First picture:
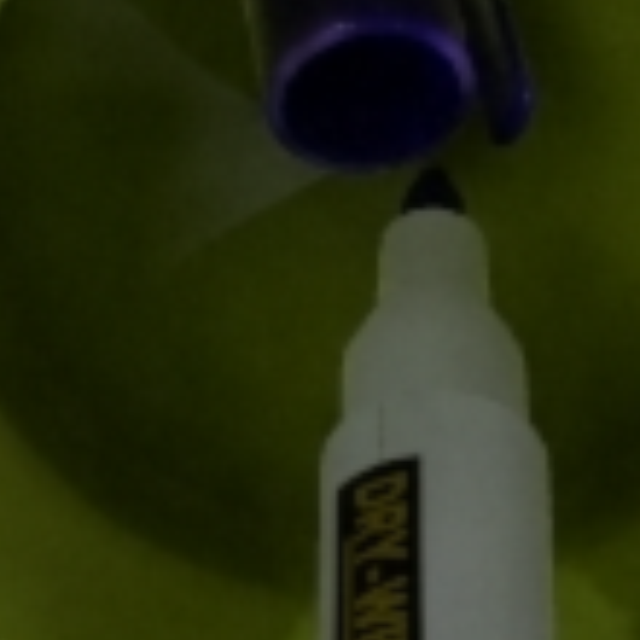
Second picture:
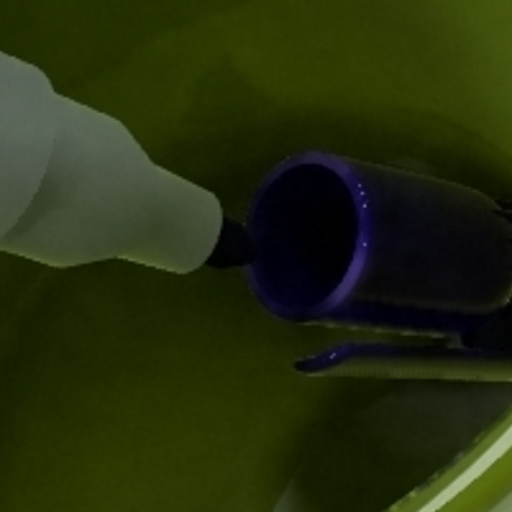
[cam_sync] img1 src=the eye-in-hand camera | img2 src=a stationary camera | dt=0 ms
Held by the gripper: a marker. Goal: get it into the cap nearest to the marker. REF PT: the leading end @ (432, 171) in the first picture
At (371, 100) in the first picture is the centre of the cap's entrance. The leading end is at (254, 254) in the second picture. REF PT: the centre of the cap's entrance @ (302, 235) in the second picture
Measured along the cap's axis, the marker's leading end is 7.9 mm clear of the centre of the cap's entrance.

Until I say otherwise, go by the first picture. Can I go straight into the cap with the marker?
No. Swing the marker's rear end 9° right and 4° away from the camera, pivoting on its leading end. Move the marker 3 mm left. Then slide it straight in.
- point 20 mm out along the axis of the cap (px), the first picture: (417, 300)
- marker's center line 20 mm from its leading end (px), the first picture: (434, 374)
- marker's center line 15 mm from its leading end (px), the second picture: (124, 206)
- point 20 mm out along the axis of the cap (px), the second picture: (141, 208)
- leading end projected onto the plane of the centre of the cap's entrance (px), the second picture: (314, 263)
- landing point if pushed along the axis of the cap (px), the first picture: (414, 94)
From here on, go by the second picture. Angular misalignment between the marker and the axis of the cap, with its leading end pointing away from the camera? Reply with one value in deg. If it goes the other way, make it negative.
-4
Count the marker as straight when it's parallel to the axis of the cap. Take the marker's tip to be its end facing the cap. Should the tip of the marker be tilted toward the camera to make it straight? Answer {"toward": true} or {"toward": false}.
{"toward": false}
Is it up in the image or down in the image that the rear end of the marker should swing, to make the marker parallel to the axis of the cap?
down
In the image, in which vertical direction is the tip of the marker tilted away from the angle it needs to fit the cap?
Down
